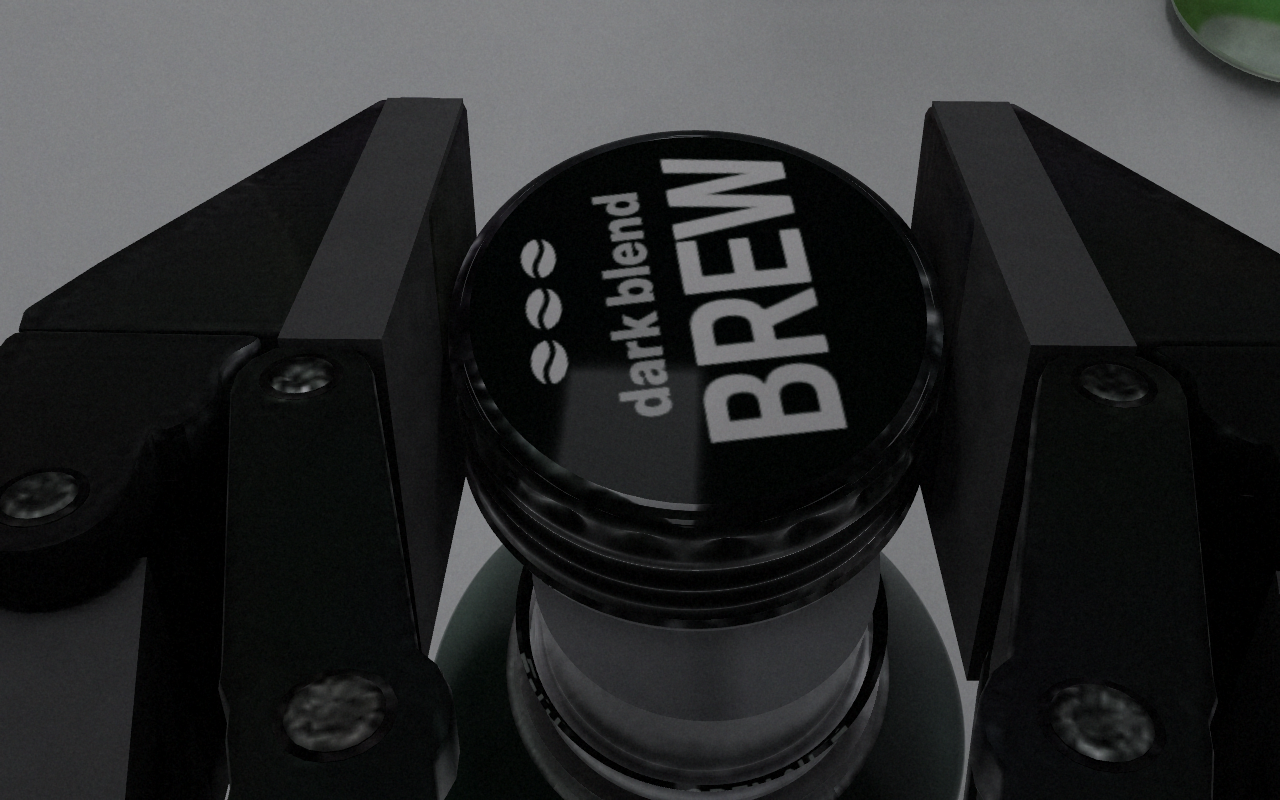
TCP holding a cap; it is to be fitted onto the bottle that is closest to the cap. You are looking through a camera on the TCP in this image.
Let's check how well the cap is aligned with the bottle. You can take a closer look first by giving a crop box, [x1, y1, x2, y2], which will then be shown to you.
[270, 50, 1010, 790]
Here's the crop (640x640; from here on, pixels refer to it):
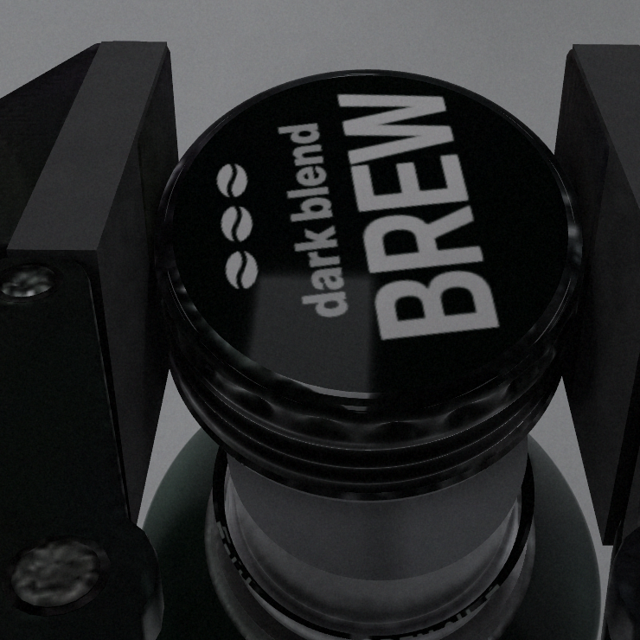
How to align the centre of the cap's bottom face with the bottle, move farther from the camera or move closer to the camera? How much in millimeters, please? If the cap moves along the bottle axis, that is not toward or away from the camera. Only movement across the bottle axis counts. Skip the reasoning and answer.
Closer, 1.6 mm
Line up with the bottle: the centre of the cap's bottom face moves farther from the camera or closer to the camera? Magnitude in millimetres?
Closer, 1.6 mm
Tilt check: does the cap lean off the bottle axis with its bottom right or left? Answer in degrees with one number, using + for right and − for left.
0.1
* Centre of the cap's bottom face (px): (364, 328)
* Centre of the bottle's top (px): (376, 434)
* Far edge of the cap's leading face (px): (372, 177)
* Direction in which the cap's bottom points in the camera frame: [0.02, 0.55, 0.84]
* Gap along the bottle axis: 20.0 mm
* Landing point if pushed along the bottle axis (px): (361, 420)
